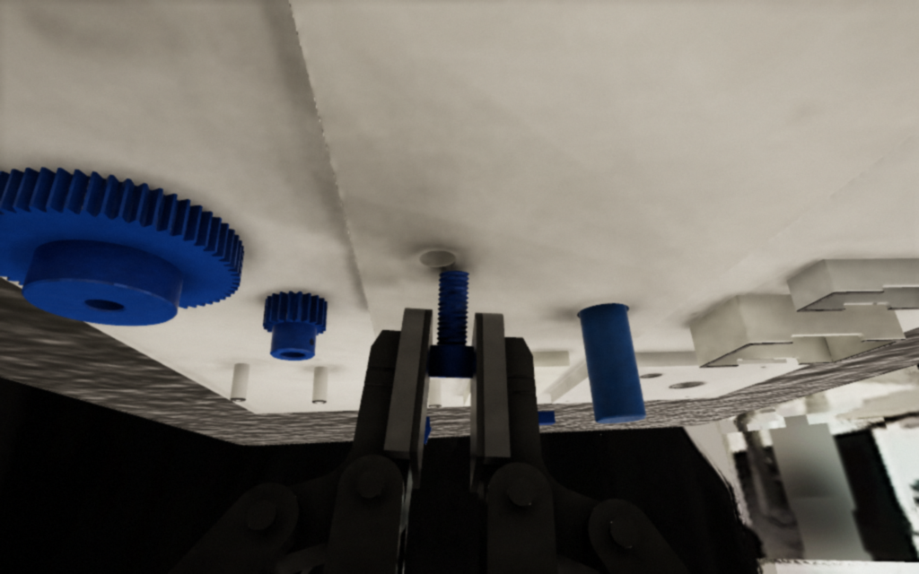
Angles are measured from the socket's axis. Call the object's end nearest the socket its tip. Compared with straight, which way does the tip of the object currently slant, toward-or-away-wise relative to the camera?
Toward the camera
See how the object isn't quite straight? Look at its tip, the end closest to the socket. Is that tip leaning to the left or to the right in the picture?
Right
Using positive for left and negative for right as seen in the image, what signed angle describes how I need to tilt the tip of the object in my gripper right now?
4°
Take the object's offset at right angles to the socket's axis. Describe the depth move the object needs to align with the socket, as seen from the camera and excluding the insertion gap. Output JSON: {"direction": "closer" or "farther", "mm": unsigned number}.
{"direction": "closer", "mm": 4}
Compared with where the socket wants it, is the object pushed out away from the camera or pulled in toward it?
Pushed out
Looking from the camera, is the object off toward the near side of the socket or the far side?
Far side
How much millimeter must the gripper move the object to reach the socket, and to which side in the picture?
4 mm to the left
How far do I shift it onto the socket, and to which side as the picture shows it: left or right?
4 mm to the left
